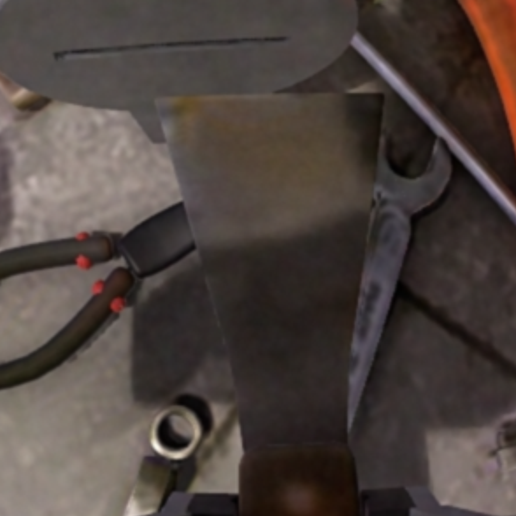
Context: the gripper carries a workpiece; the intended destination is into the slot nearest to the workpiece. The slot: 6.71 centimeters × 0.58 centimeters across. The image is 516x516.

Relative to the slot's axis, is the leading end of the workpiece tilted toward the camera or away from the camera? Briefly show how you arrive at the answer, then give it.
If it were straight, the workpiece would be seen about 69° from end-on
It's seen about 53° from end-on
Its rear end leans 69 - 53 = 16° toward the camera, so its leading end points away from the camera
Final answer: Away
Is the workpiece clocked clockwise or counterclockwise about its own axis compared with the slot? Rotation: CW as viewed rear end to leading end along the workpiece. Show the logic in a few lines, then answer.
Across its leading end, its midline runs from (156, 98) to (382, 93)
Matched to the slot, that would run from (155, 95) to (381, 95)
So it's rolled about 3° counterclockwise
Final answer: Counterclockwise
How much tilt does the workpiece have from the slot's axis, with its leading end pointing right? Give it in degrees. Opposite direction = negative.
2
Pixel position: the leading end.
(270, 94)
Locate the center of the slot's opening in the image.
(171, 47)
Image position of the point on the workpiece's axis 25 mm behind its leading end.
(277, 173)
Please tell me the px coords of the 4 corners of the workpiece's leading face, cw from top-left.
(155, 96), (383, 91), (382, 94), (156, 99)
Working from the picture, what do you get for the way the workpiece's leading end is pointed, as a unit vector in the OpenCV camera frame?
[-0.04, -0.91, 0.42]
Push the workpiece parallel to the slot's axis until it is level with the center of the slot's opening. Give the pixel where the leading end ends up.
(264, 36)
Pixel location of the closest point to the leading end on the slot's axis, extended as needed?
(175, 104)
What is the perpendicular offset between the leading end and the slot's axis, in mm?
26.2
